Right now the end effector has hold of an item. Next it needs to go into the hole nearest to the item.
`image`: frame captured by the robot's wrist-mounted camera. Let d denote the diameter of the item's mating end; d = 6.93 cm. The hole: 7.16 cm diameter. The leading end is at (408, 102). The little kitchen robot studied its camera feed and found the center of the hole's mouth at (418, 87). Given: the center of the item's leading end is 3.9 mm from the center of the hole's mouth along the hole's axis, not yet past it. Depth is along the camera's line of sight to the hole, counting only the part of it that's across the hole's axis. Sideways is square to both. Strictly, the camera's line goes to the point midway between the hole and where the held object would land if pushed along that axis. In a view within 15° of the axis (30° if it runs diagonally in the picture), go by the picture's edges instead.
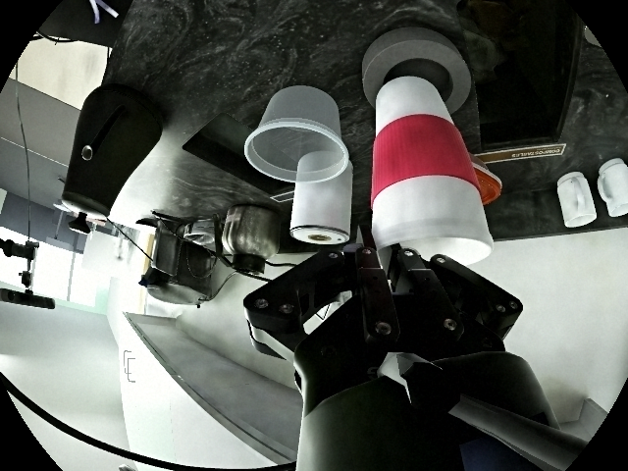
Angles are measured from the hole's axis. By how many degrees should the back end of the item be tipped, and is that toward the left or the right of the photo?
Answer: 1.6°, toward the left.
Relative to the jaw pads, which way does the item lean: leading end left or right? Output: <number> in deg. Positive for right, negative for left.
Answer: 1.3
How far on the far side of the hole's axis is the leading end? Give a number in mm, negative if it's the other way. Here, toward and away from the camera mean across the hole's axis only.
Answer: 14.7
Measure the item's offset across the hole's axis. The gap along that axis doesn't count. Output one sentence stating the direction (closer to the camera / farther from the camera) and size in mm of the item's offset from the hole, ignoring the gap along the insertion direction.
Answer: The item is 14.7 mm farther from the camera.
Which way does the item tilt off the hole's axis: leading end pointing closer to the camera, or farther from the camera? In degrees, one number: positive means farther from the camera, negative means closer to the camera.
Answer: 3.6
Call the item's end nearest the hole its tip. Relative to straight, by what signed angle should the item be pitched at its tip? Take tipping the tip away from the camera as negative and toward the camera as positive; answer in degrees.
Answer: +3.6°
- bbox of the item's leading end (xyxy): [376, 75, 439, 125]
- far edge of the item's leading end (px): (414, 124)
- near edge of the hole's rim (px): (411, 58)
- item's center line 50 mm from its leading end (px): (416, 136)
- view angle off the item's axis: 39.2°
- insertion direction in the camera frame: [0.09, -0.96, 0.26]
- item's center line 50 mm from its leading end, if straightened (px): (415, 138)
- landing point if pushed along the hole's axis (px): (407, 99)
